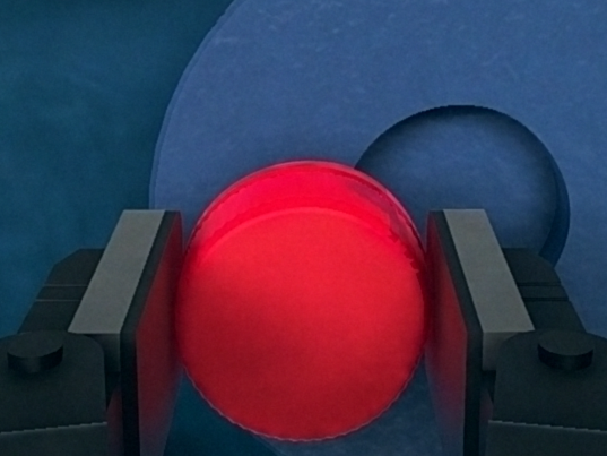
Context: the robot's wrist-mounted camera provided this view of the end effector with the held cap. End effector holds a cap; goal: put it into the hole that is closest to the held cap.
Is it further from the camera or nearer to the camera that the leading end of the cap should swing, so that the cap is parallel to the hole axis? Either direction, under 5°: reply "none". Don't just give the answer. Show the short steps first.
If it were straight, the cap would be seen about 17° from end-on
It's seen about 20° from end-on
Its back end leans 20 - 17 = 3° further from the camera, so its leading end points nearer to the camera
So: none

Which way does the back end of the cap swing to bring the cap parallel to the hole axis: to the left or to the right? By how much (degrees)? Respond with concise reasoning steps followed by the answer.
Leading end at (305, 277)
10 mm back along its center line: (304, 306)
If it were straight, that would be at (305, 302)
The difference has a component of 2.3 px to the left
At about 8.24 px/mm, that's 2.3 / 8.24 = 0.3 mm
Its back end leans asin(0.3 / 10) = 2° that way, so its leading end points to the right
So: right, 2°

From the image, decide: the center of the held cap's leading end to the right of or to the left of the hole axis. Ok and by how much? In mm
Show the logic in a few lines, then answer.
Leading end at (305, 277), hole at (456, 216)
Gap along the axis ≈ 17.5 mm
Pushed straight in, it lands at (305, 241)
Its miss has a component of 152.7 px to the left
Scale that way ≈ 6.96 px/mm
Offset = 152.7 / 6.96 = 21.9 mm
So: left, 21.9 mm
